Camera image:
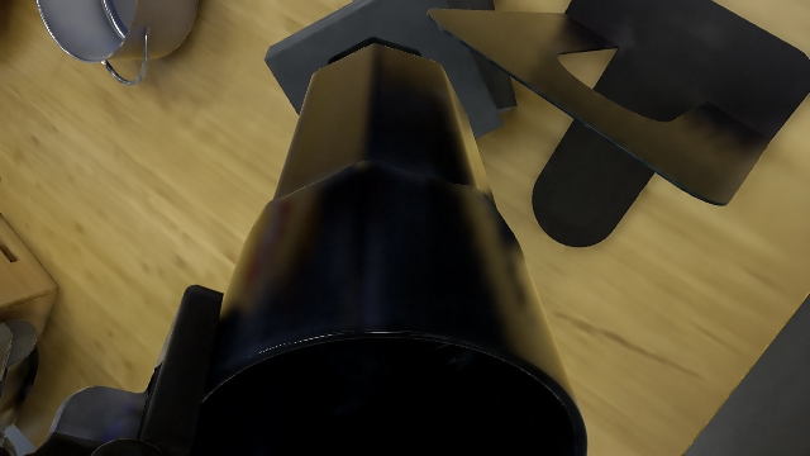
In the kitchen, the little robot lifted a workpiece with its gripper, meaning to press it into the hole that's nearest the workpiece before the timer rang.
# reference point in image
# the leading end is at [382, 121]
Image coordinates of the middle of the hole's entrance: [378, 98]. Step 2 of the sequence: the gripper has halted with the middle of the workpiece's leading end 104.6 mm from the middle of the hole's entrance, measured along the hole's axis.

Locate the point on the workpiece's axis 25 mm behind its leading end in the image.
[382, 163]
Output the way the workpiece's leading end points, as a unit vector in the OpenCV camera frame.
[-0.02, -0.63, 0.78]
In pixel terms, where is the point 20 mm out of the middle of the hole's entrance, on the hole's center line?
[379, 112]
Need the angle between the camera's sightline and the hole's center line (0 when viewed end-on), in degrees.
19
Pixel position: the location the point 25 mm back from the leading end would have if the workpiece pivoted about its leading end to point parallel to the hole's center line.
[385, 150]
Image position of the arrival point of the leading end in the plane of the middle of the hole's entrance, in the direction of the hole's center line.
[375, 41]
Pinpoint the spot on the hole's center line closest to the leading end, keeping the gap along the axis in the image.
[385, 195]
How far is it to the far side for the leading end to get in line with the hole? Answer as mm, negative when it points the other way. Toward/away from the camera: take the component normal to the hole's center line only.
27
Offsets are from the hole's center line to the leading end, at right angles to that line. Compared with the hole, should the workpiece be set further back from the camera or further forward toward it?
Further back
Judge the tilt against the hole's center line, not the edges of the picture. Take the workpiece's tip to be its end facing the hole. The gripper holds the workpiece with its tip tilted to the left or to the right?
The tip is tilted to the right.
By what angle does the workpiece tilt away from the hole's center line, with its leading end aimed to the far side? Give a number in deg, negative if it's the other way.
-9
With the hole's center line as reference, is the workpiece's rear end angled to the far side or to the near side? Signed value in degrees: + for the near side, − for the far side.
-9
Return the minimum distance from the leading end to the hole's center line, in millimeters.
27
